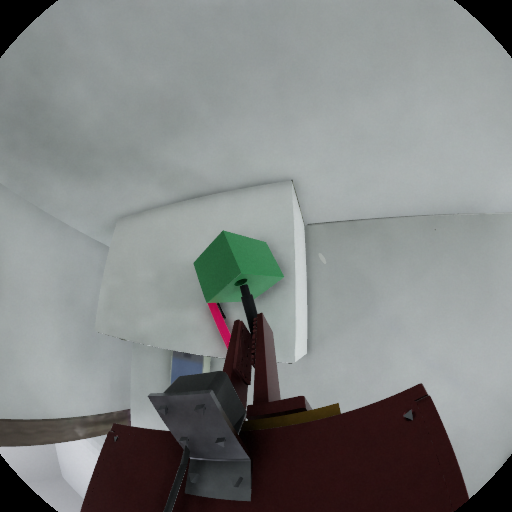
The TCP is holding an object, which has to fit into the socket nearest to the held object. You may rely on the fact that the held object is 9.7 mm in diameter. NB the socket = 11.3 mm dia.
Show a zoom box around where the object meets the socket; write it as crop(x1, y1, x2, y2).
crop(210, 260, 310, 360)
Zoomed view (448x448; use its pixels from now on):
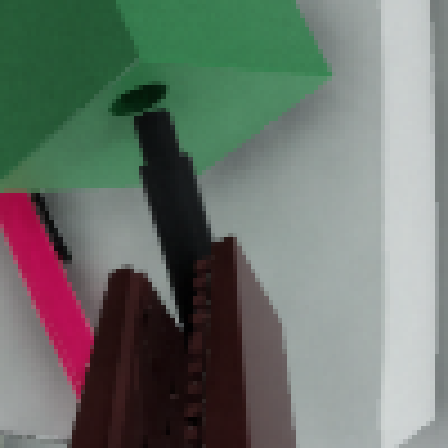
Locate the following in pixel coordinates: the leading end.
[151, 116]
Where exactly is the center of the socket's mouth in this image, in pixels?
[138, 100]
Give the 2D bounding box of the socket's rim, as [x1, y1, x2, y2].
[108, 83, 167, 116]
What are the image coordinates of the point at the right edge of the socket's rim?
[167, 87]
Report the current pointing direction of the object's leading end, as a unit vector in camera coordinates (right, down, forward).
[-0.27, -0.87, 0.42]
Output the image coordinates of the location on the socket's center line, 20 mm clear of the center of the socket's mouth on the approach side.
[181, 199]
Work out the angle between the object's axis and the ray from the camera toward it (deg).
72
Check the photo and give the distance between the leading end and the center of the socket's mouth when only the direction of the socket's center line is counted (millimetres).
3.1
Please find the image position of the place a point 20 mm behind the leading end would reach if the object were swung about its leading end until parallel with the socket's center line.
[195, 215]
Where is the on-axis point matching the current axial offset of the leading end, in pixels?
[145, 115]
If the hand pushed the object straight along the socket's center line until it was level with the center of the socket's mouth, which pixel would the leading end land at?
[145, 102]
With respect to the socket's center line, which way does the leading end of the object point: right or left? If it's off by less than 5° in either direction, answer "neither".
Right
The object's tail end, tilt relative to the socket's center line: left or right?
Left
